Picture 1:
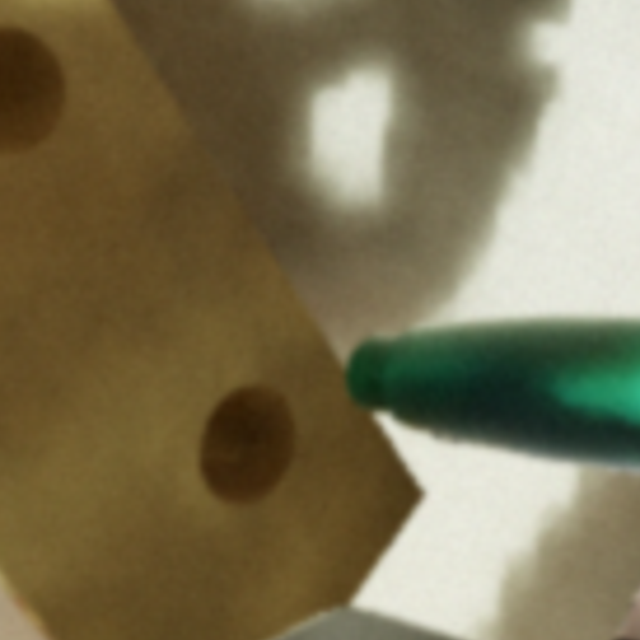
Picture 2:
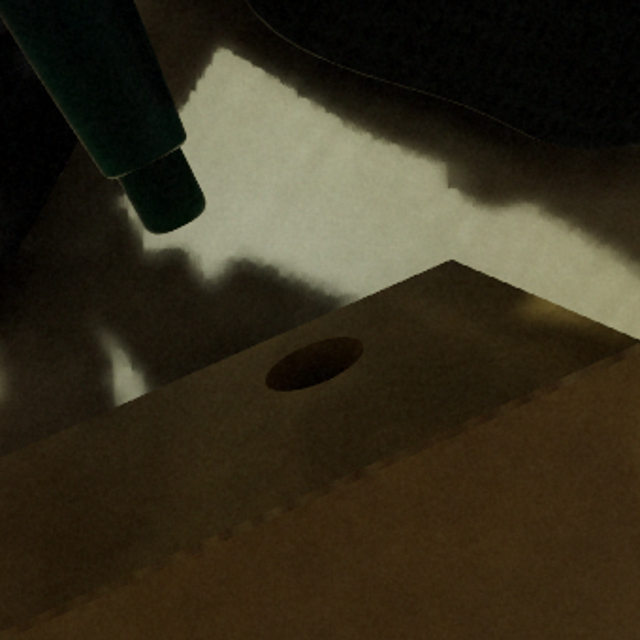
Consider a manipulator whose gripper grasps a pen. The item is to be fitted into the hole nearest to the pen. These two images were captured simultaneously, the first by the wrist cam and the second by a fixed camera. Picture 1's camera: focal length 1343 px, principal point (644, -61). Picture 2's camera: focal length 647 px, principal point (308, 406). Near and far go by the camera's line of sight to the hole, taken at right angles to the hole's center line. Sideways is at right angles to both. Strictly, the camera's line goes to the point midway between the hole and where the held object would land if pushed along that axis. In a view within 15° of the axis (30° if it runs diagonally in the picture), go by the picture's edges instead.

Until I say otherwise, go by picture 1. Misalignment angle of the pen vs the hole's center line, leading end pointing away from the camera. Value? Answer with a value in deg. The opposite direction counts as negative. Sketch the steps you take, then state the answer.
If it were straight, the pen would be seen about 43° from end-on
It's seen about 40° from end-on
Its tail end leans 43 - 40 = 3° towards the camera, so its leading end points away from the camera
Answer: 3
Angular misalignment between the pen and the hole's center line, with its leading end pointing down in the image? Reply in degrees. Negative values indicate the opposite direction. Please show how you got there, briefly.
Leading end at (369, 372)
30 mm back along its center line: (577, 388)
If it were straight, that would be at (589, 391)
The difference has a component of 1.7 px up in the image
At about 11.29 px/mm, that's 1.7 / 11.29 = 0.2 mm
Its tail end leans asin(0.2 / 30) = 0° that way
Answer: 0
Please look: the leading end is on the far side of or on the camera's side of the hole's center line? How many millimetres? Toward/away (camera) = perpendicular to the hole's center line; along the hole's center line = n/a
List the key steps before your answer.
Picture 1: leading end at (369, 372), hole at (249, 444)
Picture 2: leading end at (180, 223), hole at (313, 362)
Let g be the gap along the axis, d the offset away from picture 1's camera, and s the offset downward in picture 1
s ≈ -8.8 mm
In picture 1 it looks 10.6 mm out along the axis: 0.63 g + 0.78 d + 0.03 s = 10.6
In picture 2 it looks 21.3 mm out along the axis: 0.93 g + 0.26 d - 0.28 s = 21.3
Solving: g = 21.1 mm, d = -3.1 mm
Answer: 3.1 mm to the camera's side
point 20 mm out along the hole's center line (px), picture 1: (368, 461)
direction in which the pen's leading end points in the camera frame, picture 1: [-0.77, 0.15, 0.62]
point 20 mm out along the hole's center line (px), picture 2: (252, 211)
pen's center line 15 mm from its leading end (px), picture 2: (114, 95)
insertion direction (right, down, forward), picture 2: [0.35, 0.83, 0.43]
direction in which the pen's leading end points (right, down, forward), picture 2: [0.39, 0.80, 0.46]
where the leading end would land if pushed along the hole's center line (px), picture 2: (250, 375)
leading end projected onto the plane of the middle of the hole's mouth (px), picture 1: (242, 361)
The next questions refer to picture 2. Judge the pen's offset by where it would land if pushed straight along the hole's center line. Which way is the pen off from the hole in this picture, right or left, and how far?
Left, 8.2 mm
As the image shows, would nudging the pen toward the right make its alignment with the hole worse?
No
